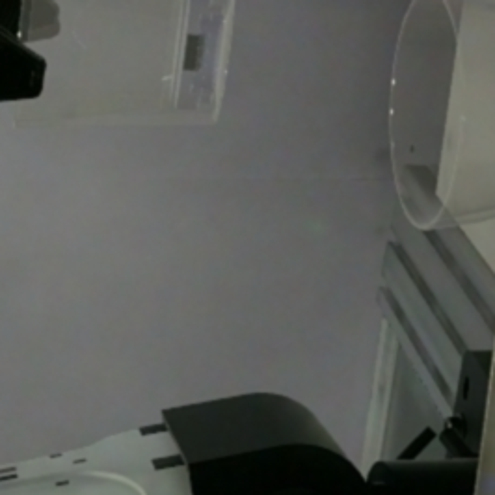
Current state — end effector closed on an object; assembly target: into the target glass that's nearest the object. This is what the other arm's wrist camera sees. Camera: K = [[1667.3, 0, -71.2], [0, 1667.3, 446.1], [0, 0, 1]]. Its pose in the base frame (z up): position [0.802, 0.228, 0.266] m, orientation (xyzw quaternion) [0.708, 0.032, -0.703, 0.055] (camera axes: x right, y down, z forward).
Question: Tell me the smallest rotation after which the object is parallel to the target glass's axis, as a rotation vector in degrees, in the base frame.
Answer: [8, 6, 0]

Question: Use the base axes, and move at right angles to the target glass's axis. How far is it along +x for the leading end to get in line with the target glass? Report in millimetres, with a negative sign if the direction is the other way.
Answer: -1.8

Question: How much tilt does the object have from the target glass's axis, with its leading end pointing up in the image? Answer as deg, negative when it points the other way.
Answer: -7

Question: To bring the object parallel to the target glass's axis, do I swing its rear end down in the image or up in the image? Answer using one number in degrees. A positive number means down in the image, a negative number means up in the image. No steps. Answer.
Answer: +7

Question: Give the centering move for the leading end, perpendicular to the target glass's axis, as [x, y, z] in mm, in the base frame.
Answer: [-1.8, -20.1, 0.0]

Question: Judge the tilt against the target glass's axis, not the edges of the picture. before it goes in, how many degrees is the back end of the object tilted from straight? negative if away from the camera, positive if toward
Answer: -7°

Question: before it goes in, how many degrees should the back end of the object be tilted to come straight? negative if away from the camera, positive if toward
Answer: +7°
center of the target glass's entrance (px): (423, 109)
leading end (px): (225, 55)
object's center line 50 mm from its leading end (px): (77, 41)
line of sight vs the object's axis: 87 degrees
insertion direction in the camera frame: [1.00, -0.03, 0.00]
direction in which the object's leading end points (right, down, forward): [0.99, 0.12, -0.09]

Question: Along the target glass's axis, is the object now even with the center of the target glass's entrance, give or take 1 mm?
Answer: no
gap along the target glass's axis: 68.0 mm
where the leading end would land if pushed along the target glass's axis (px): (425, 49)
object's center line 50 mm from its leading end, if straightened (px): (77, 60)
